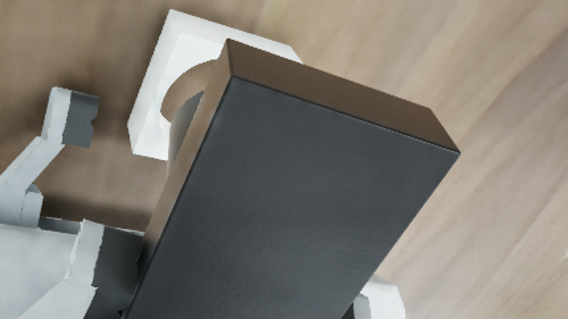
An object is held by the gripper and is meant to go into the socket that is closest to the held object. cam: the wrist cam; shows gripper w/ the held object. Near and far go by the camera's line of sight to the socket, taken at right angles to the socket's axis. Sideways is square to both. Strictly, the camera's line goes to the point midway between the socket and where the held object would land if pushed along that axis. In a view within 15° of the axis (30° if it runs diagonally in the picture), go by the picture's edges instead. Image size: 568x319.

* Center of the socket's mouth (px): (219, 112)
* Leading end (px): (227, 136)
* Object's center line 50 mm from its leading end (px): (237, 246)
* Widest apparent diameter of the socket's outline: 119 px
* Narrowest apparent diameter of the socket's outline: 99 px
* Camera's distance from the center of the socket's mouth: 20.4 cm
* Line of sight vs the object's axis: 32°
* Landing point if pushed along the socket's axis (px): (212, 100)
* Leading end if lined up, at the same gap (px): (234, 148)
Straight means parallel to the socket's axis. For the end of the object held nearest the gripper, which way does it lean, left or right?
left
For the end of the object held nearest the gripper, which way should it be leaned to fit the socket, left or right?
right
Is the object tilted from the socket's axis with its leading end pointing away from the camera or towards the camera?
Away
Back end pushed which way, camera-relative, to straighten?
Away from the camera.
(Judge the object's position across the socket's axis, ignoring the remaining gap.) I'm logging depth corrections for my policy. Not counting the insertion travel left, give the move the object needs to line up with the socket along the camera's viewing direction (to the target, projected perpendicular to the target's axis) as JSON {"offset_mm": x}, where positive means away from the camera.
{"offset_mm": 5.5}
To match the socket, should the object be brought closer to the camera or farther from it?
Farther
